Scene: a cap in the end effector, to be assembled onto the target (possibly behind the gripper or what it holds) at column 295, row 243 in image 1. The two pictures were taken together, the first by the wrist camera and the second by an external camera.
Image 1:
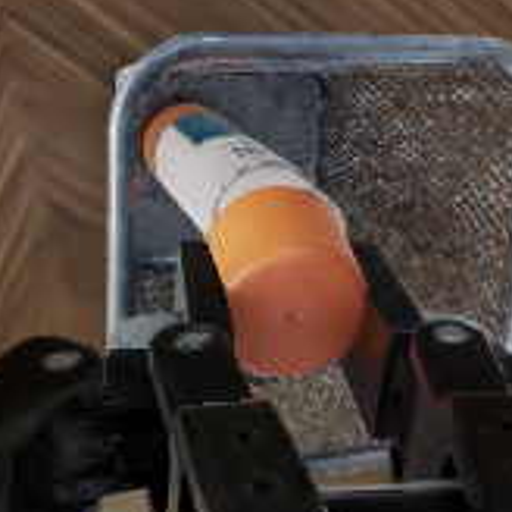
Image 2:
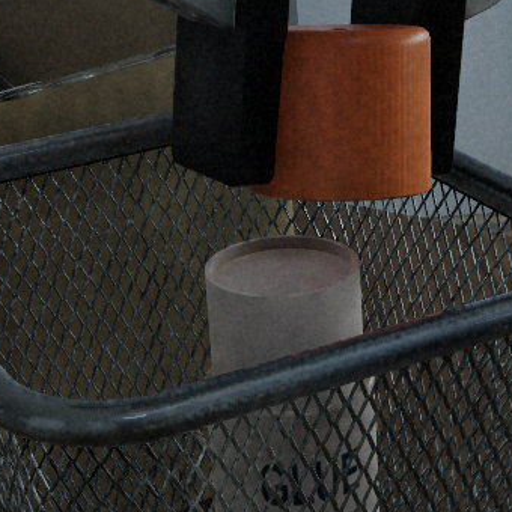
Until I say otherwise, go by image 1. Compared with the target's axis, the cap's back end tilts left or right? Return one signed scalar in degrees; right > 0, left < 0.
-9
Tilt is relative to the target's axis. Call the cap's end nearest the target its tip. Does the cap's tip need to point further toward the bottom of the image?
Yes
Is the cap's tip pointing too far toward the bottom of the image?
No
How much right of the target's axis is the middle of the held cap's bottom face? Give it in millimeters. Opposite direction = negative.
-9.2
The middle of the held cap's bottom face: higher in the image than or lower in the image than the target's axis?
higher
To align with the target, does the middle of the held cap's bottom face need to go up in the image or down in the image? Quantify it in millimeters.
down, 3.1 mm
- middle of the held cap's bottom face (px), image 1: (272, 249)
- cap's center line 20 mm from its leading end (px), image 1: (290, 304)
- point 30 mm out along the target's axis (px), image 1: (354, 293)
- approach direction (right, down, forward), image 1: [-0.18, -0.13, 0.98]
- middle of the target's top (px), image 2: (281, 264)
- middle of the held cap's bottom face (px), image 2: (339, 189)
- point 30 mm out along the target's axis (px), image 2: (270, 78)
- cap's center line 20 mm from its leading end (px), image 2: (339, 57)
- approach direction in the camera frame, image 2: [0.06, 0.92, 0.40]
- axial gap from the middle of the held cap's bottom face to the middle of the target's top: 11.1 mm
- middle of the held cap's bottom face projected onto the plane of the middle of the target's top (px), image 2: (342, 255)
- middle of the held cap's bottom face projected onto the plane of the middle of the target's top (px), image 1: (255, 232)
